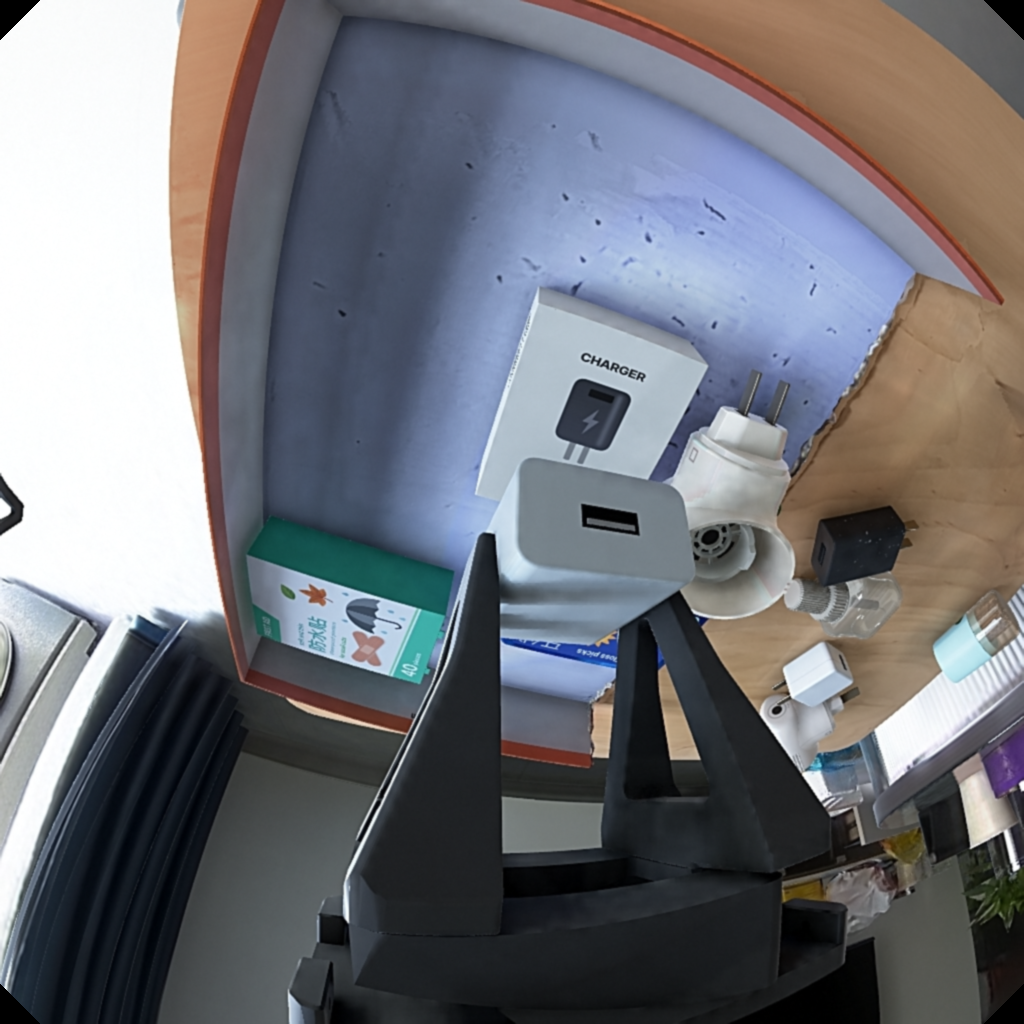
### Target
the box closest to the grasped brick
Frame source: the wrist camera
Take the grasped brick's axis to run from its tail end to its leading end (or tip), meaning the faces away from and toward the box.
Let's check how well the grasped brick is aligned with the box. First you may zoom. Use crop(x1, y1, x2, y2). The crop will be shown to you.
crop(290, 150, 780, 640)
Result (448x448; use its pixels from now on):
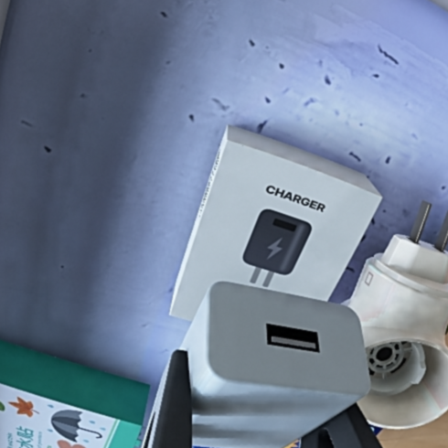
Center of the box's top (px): (269, 259)
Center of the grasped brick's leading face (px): (252, 340)
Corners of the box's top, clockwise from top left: (226, 138), (384, 197), (299, 351), (168, 315)
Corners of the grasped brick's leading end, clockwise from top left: (213, 277), (354, 306), (278, 382), (169, 367)
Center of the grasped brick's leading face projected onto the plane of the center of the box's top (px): (248, 261)
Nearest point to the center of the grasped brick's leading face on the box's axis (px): (279, 338)
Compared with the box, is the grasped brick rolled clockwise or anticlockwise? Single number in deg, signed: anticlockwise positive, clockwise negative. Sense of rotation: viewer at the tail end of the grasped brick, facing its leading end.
0
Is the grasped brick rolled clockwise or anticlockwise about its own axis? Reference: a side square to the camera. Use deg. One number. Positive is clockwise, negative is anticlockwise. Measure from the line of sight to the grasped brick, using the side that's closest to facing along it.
22
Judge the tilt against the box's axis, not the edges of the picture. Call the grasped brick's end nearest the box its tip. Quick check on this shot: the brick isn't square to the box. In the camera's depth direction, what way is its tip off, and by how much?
Toward the camera, 21°
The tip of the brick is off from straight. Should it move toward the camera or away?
away
